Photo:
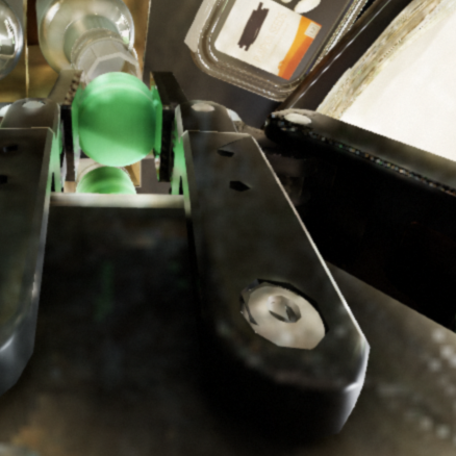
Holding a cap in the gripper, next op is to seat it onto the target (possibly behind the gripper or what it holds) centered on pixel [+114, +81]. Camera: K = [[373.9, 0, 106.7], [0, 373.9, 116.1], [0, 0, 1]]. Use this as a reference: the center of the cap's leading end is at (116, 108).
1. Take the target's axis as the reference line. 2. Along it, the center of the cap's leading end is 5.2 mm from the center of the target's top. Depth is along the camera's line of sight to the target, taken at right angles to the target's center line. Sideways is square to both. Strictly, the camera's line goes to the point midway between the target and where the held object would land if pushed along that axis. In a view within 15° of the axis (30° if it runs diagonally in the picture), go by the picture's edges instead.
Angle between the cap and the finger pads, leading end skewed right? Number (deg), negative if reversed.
-1

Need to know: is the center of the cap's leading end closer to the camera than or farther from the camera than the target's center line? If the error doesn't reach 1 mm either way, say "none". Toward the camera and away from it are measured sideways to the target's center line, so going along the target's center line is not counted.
Farther

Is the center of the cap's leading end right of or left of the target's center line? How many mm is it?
3.7 mm left

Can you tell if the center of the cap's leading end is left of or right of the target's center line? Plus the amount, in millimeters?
3.7 mm left

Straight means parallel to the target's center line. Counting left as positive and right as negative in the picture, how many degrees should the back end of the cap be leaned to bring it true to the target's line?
-8°

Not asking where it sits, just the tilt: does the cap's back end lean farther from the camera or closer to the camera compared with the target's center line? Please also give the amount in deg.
9 degrees closer

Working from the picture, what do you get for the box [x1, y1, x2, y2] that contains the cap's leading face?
[78, 71, 154, 142]

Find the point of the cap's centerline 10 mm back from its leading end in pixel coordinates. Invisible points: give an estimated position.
(116, 119)

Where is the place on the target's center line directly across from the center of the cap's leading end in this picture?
(117, 86)

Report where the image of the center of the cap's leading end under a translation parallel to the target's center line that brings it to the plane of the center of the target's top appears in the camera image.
(113, 102)
